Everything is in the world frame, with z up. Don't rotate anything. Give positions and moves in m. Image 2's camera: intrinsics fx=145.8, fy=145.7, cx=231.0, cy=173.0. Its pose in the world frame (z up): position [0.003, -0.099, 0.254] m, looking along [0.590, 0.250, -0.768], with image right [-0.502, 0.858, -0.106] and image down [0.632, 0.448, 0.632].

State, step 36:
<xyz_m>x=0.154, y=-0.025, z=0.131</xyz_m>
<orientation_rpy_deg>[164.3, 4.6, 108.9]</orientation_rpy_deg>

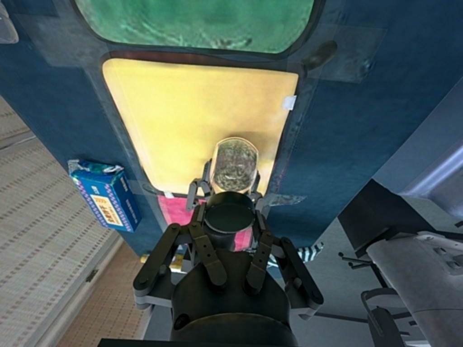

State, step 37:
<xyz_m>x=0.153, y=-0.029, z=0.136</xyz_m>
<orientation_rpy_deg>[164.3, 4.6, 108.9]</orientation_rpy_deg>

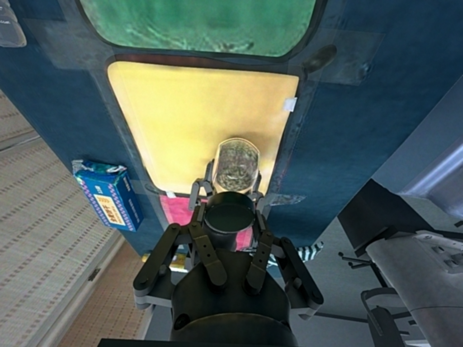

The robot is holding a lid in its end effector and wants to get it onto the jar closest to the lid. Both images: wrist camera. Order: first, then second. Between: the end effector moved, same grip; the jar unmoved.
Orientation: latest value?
[164.3, 4.6, 108.9]
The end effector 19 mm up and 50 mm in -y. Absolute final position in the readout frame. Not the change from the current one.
x=0.153, y=-0.079, z=0.155
